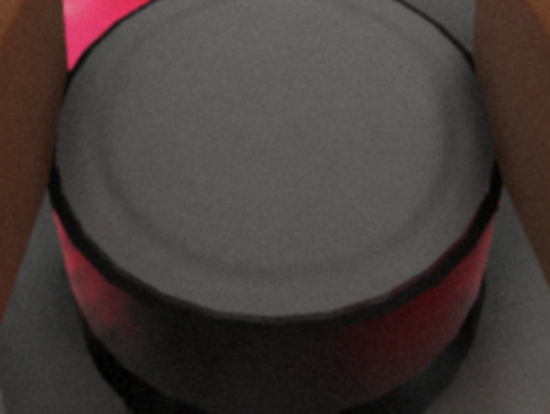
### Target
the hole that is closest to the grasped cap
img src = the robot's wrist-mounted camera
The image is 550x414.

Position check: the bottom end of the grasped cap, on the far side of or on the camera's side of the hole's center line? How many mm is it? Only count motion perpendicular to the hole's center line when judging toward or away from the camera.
far side, 0.2 mm
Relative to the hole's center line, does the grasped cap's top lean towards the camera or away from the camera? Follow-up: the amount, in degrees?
away, 4 degrees
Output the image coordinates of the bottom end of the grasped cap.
(276,226)
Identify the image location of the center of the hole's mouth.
(278,247)
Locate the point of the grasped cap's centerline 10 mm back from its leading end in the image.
(275,151)
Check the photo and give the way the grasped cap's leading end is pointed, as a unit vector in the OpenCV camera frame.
[0.00, 0.76, 0.65]
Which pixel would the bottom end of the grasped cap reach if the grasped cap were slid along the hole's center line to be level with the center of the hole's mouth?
(276,246)
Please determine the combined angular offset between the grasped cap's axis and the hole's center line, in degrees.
4 degrees
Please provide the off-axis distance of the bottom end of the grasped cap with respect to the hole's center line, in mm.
0.3 mm
